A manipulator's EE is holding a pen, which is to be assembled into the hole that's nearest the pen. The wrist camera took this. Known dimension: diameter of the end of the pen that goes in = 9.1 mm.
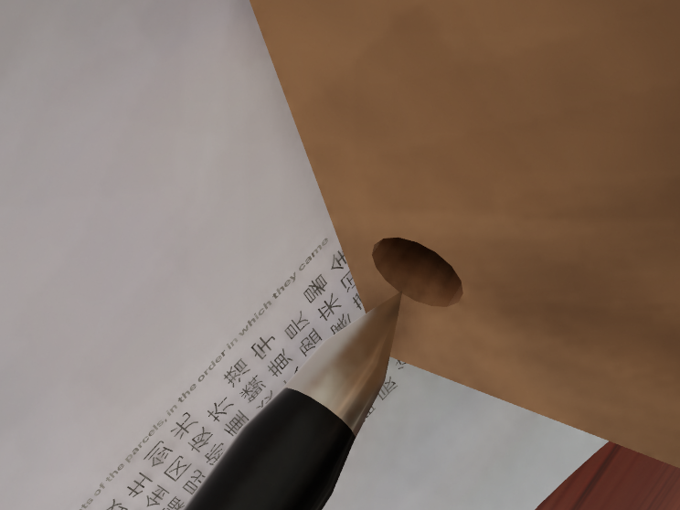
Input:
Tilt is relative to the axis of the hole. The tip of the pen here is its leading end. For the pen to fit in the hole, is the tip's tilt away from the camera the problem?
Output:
No
